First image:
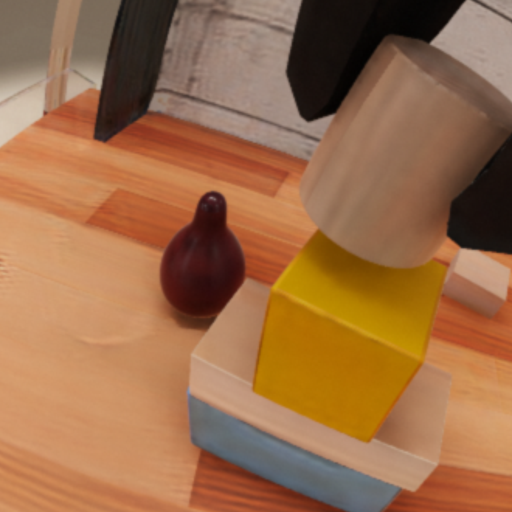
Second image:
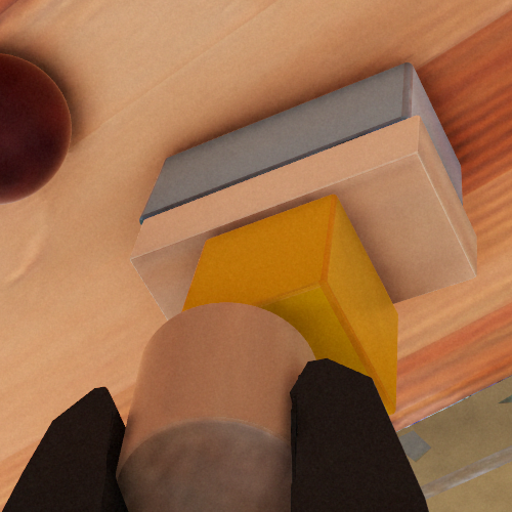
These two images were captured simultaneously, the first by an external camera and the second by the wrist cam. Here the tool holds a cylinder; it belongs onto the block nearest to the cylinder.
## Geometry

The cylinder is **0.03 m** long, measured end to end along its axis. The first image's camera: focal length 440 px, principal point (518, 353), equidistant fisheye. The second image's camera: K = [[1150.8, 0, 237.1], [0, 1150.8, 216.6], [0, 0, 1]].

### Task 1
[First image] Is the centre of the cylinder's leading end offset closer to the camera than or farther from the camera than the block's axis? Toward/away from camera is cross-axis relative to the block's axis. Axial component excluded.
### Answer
Farther
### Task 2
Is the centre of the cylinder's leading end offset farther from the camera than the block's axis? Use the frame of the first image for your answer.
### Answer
Yes
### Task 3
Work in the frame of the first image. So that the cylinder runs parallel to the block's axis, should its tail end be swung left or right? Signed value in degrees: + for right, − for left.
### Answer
-6
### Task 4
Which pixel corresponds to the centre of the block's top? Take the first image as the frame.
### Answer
(372, 274)
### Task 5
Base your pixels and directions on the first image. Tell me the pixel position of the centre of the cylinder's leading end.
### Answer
(369, 213)
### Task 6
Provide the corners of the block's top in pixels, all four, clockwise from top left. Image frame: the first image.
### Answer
(333, 207), (451, 267), (426, 363), (268, 287)
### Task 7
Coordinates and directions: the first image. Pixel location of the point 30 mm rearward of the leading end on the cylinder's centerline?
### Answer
(465, 79)
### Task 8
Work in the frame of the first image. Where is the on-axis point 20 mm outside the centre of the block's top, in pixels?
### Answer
(419, 185)
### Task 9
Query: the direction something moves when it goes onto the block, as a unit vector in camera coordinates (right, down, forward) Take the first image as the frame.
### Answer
[-0.55, 0.61, 0.58]
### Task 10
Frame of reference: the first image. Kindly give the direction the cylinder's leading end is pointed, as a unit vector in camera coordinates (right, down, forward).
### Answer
[-0.63, 0.57, 0.52]
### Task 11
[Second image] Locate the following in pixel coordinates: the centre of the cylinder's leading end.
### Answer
(229, 377)
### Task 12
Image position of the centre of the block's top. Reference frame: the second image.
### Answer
(285, 374)
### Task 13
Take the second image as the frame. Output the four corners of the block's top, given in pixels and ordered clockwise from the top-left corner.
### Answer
(171, 332), (325, 280), (398, 415), (249, 458)
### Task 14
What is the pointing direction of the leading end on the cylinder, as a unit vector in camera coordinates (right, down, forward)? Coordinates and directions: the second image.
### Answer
[0.05, -0.46, 0.89]
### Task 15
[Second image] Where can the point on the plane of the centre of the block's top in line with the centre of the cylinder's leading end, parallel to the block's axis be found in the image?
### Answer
(235, 351)
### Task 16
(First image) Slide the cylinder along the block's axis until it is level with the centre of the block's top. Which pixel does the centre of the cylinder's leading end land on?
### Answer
(356, 241)
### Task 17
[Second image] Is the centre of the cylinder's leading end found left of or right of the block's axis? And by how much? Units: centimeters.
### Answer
Left, 0.90 cm
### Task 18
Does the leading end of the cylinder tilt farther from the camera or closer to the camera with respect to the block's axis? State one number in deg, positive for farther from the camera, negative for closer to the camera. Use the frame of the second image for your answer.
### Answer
4
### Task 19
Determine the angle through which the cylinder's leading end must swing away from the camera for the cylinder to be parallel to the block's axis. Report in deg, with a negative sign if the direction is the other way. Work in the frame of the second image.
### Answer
-4
